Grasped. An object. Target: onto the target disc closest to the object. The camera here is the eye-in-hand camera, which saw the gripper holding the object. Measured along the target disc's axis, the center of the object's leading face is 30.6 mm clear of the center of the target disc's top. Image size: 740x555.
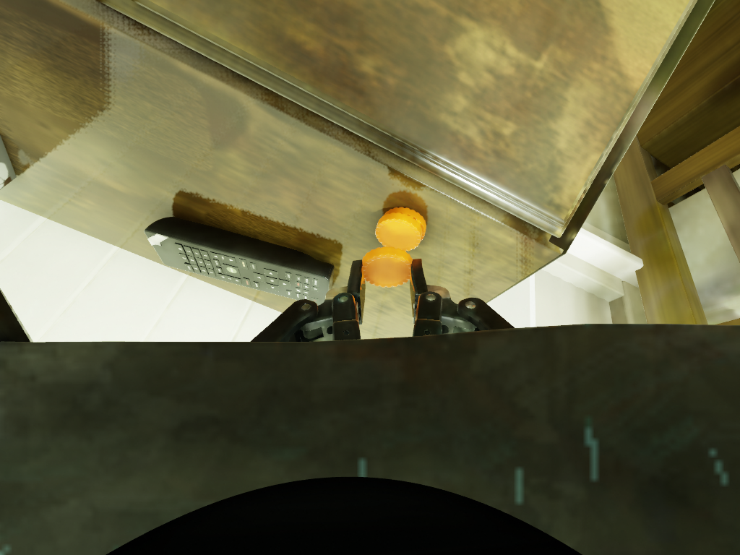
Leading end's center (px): (387, 263)
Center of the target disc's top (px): (397, 236)
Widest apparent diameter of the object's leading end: 52 px
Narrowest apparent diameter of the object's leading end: 33 px
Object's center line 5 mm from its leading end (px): (387, 269)
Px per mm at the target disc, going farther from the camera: 1.0
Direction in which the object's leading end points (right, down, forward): [0.03, -0.79, 0.61]
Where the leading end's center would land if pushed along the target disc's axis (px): (397, 228)
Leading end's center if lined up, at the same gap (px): (388, 271)

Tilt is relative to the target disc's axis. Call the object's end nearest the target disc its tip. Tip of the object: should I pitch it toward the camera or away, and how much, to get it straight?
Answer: Toward, 4°

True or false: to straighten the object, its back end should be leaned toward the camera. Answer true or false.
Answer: false

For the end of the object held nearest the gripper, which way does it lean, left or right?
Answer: right

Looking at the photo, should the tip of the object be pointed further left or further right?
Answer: It should be pointed further right.

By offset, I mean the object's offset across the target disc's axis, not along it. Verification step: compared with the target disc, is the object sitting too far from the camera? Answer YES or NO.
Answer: NO

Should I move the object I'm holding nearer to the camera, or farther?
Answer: I should move it farther.
